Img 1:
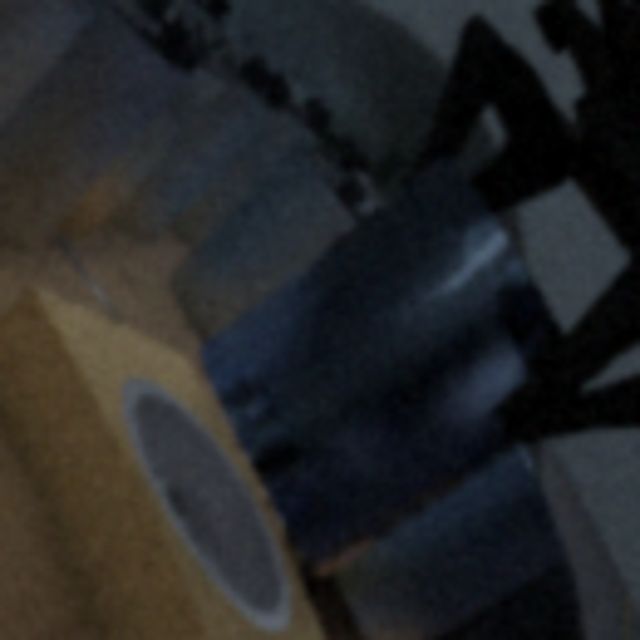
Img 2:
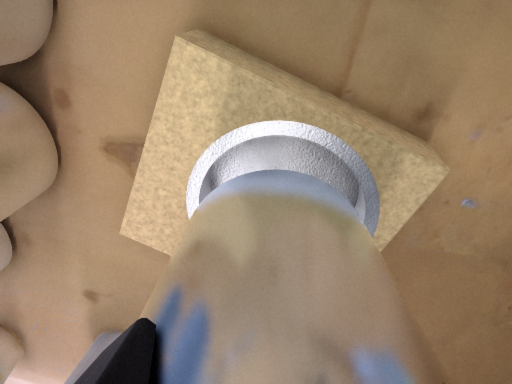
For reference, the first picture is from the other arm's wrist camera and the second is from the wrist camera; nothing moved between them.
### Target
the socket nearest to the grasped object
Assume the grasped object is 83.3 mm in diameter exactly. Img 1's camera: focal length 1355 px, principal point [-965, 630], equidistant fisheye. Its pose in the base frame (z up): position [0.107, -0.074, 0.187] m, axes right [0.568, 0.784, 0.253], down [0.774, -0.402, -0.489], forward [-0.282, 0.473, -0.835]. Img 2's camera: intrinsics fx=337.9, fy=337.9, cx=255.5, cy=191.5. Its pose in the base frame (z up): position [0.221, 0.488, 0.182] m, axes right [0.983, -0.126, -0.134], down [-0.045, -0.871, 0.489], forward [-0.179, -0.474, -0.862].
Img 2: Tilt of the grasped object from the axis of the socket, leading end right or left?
left
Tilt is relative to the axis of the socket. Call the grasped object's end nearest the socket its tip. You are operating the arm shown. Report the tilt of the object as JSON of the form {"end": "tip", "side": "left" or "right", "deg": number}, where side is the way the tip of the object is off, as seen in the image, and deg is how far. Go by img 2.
{"end": "tip", "side": "left", "deg": 4.4}
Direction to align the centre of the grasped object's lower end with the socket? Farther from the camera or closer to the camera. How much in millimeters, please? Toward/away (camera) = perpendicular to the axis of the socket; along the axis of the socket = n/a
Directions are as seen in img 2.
6.0 mm closer
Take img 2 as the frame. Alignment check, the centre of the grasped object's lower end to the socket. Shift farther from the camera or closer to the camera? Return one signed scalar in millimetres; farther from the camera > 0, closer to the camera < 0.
-6.0
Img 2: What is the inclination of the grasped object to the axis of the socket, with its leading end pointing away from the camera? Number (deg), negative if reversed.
+8.4
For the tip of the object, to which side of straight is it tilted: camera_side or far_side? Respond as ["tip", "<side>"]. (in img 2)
["tip", "far_side"]
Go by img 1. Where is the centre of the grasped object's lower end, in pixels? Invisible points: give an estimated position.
[264, 459]
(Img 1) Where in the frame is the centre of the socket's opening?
[211, 499]
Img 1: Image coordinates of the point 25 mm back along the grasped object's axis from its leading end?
[323, 419]
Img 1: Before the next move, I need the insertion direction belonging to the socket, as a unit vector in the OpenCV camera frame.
[-0.25, 0.49, 0.83]
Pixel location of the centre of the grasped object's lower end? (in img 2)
[274, 256]
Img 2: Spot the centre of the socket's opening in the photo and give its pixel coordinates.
[279, 213]
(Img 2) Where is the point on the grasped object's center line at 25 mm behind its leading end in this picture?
[275, 291]
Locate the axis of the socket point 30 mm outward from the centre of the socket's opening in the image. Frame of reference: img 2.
[274, 251]
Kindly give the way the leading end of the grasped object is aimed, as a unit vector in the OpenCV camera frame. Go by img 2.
[0.05, -0.37, 0.93]
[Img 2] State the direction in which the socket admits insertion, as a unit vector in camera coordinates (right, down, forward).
[0.13, -0.49, 0.86]
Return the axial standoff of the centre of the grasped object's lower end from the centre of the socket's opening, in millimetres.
26.3
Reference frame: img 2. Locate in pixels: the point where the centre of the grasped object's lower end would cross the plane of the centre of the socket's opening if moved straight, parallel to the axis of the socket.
[279, 223]
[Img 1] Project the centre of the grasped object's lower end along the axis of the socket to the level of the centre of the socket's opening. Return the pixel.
[208, 504]
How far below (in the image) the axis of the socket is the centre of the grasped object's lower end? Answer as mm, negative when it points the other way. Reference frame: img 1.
+0.6
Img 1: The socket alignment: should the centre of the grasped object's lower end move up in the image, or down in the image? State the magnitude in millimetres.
0.6 mm up
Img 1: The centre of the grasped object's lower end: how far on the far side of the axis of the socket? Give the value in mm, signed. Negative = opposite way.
-6.0
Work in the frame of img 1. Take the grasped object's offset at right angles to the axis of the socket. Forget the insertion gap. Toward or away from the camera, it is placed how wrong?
Too much toward the camera
